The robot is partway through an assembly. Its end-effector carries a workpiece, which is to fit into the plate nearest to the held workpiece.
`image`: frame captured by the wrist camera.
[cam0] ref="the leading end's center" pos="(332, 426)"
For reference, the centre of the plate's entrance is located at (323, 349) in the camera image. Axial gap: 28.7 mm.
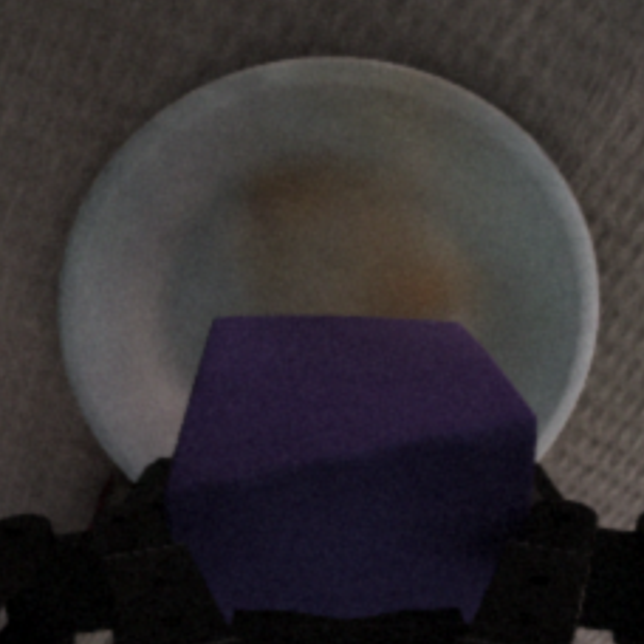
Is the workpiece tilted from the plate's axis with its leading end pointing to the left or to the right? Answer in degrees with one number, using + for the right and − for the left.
1
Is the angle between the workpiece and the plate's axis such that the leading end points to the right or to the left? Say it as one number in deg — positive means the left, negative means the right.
-1
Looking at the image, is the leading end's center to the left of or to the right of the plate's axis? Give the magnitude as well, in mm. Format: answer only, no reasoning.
right, 1 mm
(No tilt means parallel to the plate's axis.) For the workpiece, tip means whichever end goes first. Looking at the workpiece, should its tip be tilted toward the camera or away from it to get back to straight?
away
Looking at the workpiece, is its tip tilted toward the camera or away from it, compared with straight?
toward
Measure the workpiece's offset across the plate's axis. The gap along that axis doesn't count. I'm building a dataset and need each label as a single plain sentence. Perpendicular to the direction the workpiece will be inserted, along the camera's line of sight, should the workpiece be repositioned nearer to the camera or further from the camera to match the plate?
It should be repositioned nearer to the camera.
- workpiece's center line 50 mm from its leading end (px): (337, 557)
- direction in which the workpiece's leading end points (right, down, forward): [0.01, -0.52, 0.85]
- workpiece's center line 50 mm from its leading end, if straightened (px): (340, 548)
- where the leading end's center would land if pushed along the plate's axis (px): (329, 378)
